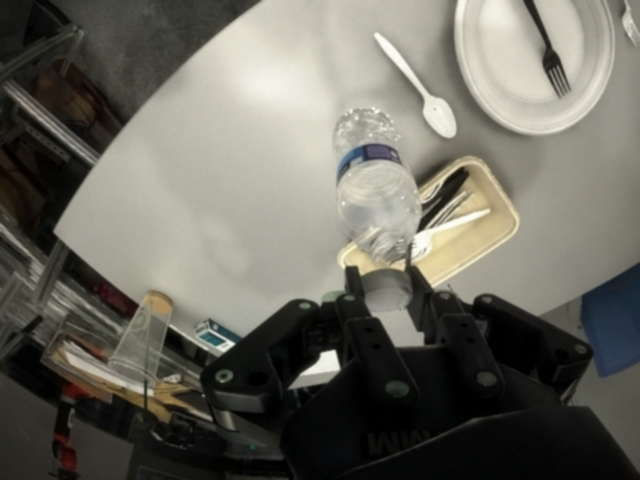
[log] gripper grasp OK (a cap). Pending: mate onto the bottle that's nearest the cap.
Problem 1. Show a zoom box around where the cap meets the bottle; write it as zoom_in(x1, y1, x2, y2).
zoom_in(330, 220, 440, 330)
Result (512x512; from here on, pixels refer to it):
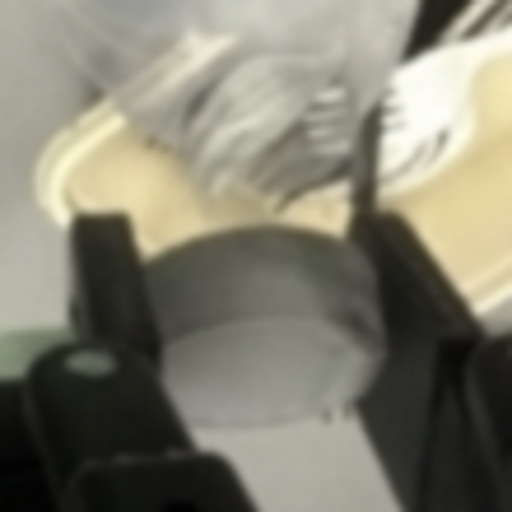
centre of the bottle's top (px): (278, 177)
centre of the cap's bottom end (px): (247, 287)
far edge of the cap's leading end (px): (259, 342)
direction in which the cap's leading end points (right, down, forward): [0.01, -0.80, 0.60]
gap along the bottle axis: 22.5 mm
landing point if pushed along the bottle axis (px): (227, 151)
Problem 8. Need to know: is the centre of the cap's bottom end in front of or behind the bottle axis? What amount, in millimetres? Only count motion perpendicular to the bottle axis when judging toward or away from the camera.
in front, 6.4 mm
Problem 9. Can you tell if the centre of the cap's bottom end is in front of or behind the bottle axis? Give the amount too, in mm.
in front, 6.4 mm
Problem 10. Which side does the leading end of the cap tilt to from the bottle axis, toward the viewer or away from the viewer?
toward
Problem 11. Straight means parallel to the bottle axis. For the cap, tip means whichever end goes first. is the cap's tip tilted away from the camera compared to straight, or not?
no
